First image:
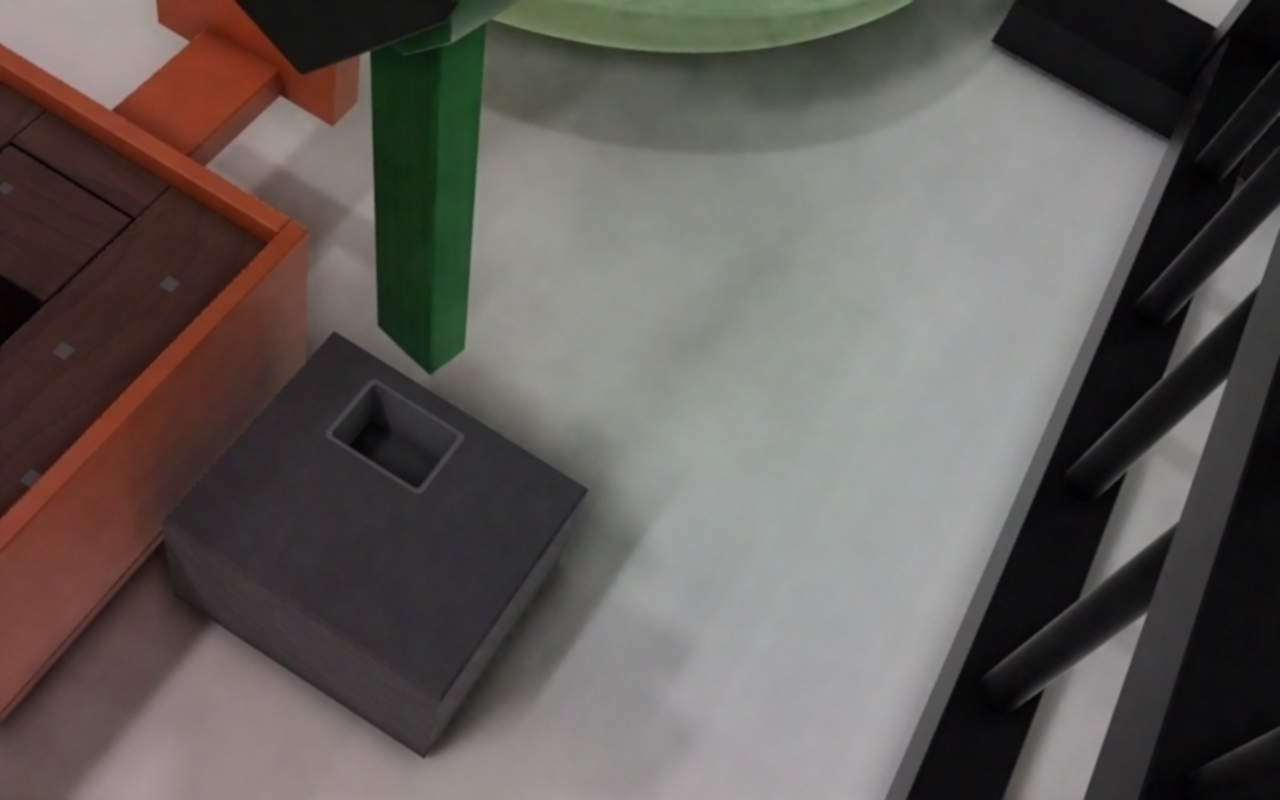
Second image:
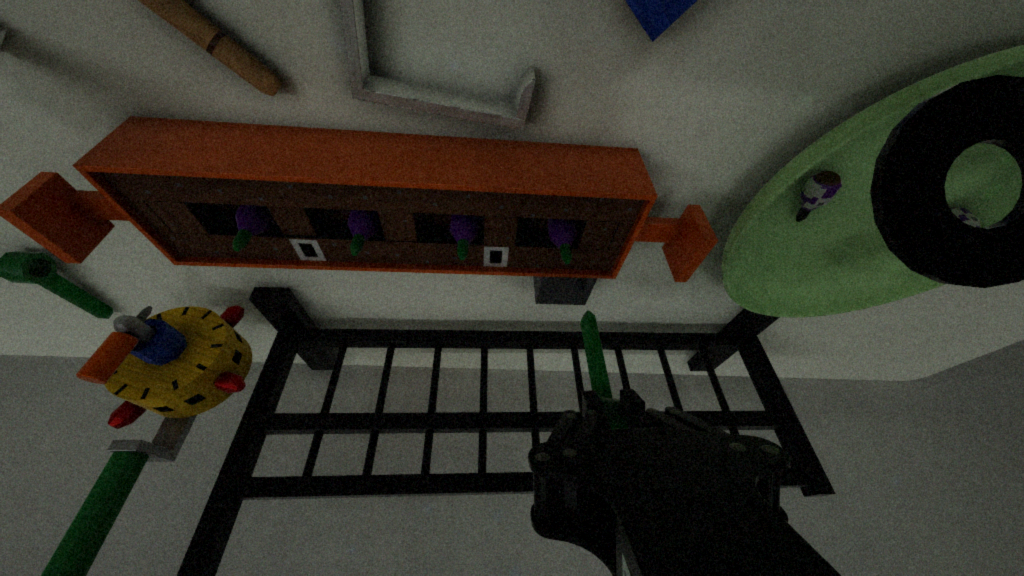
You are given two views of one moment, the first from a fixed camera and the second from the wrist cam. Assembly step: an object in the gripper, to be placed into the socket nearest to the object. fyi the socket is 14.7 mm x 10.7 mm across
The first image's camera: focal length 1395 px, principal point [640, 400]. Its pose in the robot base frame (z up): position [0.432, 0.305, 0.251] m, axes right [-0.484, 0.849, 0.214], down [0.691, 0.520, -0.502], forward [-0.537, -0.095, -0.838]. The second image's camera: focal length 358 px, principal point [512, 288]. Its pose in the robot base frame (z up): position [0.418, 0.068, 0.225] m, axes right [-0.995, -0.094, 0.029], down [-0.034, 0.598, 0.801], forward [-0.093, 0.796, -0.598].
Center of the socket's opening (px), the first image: [395, 435]
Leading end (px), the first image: [420, 358]
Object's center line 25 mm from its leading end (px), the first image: [423, 235]
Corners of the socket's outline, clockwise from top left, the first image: [374, 382], [459, 435], [417, 489], [329, 434]
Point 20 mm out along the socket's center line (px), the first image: [406, 361]
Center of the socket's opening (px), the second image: [582, 283]
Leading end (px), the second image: [586, 312]
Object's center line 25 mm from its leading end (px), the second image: [592, 345]
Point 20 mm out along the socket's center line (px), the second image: [586, 307]
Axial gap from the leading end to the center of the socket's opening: 23 mm
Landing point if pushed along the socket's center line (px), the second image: [581, 285]
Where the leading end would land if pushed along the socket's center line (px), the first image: [407, 443]
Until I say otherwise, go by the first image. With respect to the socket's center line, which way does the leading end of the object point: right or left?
Right
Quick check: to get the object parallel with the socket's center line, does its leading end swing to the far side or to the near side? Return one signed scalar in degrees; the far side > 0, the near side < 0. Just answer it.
1
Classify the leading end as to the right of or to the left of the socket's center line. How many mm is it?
2 mm right
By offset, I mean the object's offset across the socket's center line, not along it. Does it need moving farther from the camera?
Yes.
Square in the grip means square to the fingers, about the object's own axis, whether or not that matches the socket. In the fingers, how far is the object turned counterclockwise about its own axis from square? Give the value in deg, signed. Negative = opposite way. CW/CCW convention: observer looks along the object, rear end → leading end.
-21
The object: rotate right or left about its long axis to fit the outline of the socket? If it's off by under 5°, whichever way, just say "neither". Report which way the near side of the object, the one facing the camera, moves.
Right
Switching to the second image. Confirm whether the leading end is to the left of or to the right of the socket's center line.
Left
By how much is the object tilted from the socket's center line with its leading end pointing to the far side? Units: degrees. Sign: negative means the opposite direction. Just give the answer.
4
